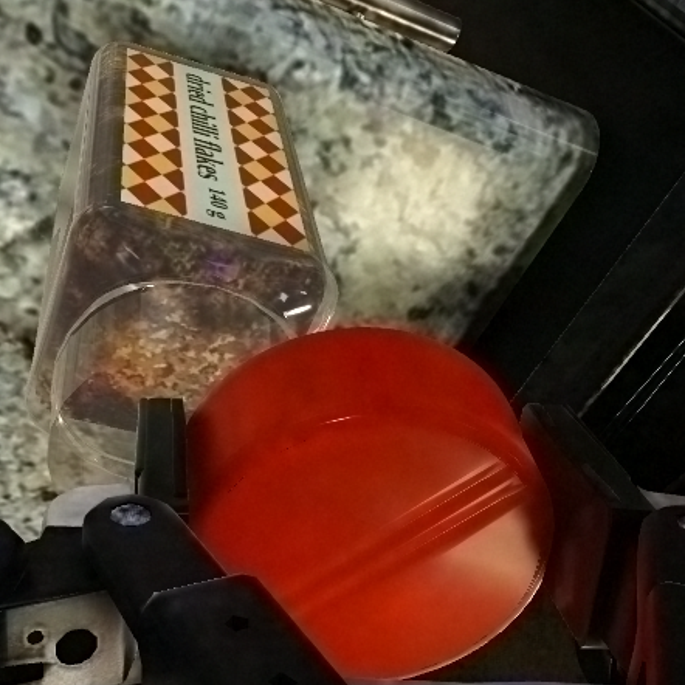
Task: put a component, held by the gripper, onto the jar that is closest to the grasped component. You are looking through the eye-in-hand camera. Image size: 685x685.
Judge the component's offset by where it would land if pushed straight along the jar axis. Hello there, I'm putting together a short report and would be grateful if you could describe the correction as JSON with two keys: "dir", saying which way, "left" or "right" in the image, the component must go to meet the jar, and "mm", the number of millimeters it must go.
{"dir": "left", "mm": 28}
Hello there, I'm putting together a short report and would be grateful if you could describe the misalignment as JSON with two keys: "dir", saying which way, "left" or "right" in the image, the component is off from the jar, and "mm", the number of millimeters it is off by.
{"dir": "right", "mm": 28}
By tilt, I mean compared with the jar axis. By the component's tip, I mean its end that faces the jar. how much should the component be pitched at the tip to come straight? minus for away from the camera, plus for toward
+5°
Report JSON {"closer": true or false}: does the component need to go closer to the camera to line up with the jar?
{"closer": false}
